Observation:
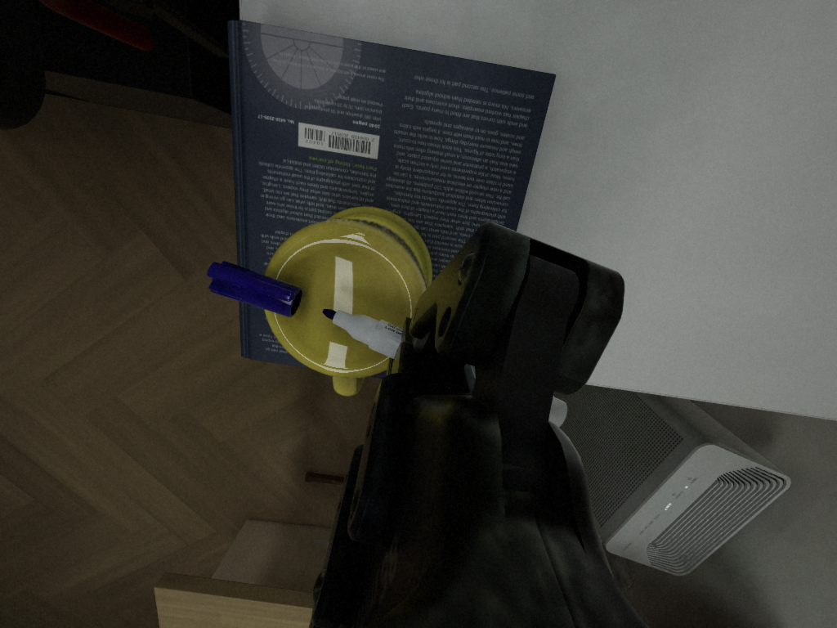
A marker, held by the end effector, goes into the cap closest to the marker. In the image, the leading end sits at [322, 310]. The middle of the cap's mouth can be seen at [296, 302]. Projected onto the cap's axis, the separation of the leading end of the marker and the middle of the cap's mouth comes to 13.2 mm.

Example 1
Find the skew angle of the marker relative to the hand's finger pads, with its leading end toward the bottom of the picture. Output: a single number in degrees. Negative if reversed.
0
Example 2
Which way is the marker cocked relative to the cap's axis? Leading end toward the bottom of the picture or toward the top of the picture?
up
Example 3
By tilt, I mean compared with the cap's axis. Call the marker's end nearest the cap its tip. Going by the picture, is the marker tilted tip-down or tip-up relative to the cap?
tip-up
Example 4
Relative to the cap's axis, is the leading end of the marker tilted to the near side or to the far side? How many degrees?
11° to the far side
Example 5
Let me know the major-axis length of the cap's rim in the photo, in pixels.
27
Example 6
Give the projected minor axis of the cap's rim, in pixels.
7
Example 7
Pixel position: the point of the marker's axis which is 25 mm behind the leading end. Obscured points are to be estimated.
[368, 330]
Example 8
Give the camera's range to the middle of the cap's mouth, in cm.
16.8 cm
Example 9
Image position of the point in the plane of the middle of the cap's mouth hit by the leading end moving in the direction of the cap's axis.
[295, 301]
